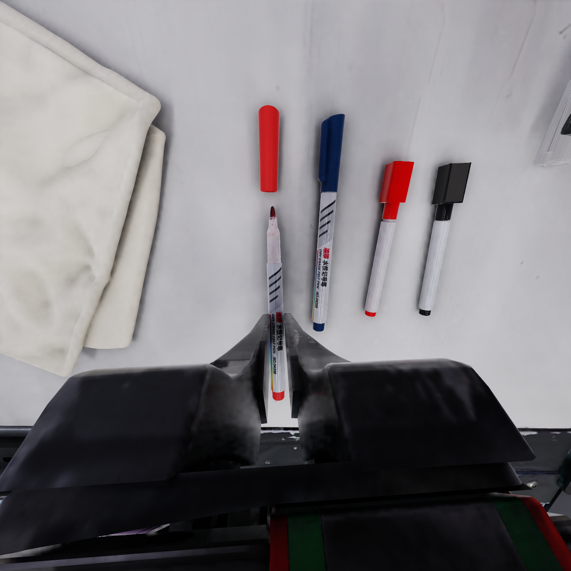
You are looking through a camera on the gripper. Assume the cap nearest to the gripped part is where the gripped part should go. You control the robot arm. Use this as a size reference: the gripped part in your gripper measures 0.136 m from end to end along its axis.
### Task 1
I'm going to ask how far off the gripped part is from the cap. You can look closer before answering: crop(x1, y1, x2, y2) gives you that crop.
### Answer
crop(210, 170, 310, 270)
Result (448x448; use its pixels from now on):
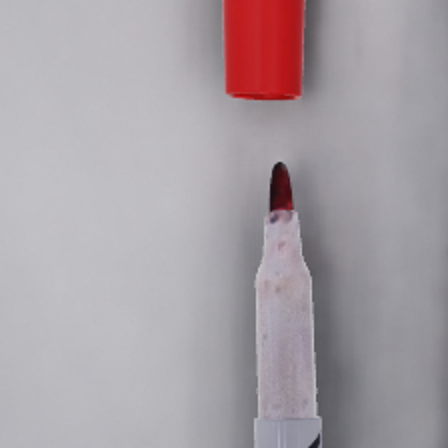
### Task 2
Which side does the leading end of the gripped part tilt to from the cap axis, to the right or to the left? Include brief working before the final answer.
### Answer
Leading end at [279, 162]
30 mm back along its center line: [286, 375]
If it were straight, that would be at [278, 371]
The difference has a component of 7.7 px to the right
At about 6.64 px/mm, that's 7.7 / 6.64 = 1.2 mm
Its tail end leans asin(1.2 / 30) = 2° that way, so its leading end points to the left
=> Left
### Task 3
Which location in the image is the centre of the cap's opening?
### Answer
[263, 96]
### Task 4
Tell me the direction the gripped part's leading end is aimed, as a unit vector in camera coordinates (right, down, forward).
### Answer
[-0.02, -0.99, -0.17]
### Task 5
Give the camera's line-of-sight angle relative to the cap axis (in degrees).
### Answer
85 degrees
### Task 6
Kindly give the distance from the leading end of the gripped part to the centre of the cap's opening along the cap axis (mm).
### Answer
8.7 mm
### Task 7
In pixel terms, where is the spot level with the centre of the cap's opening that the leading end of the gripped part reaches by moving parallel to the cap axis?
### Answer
[280, 95]
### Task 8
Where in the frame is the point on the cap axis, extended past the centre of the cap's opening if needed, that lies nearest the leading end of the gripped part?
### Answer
[263, 162]
